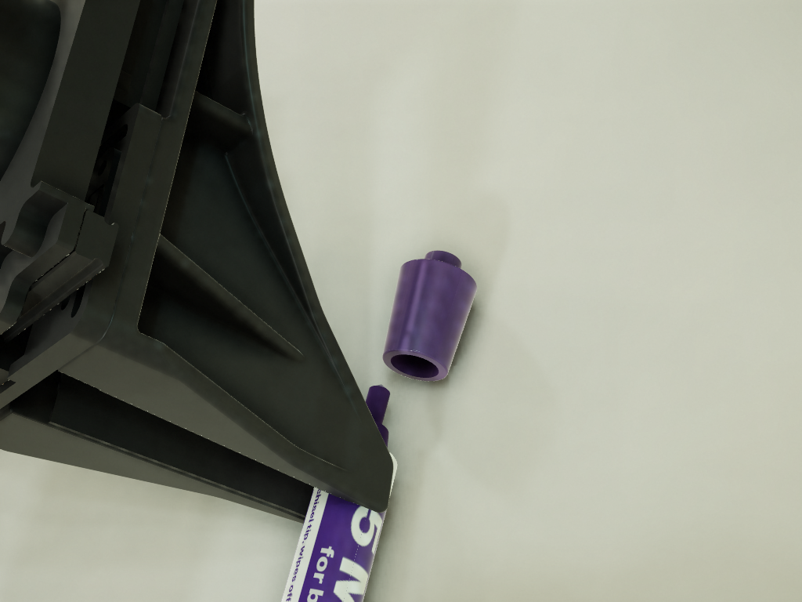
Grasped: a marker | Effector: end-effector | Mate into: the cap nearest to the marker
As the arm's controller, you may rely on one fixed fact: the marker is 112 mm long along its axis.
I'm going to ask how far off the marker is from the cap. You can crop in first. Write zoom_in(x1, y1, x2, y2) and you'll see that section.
zoom_in(310, 320, 480, 490)
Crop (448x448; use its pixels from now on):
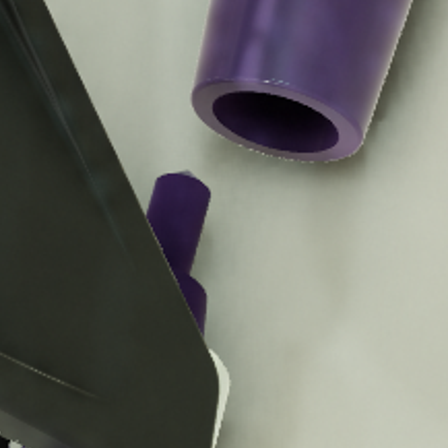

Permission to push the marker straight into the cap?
No. Tilt the marker's tail end 8 degrees away from the camera, pivoting on its leading end. Shift the marker 6.1 mm right and 4.7 mm toward the camera. Then slide it straight in.

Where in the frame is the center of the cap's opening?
(275, 122)

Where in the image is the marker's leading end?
(188, 169)

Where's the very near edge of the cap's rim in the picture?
(283, 96)

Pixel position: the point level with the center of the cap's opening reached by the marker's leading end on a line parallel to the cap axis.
(201, 124)
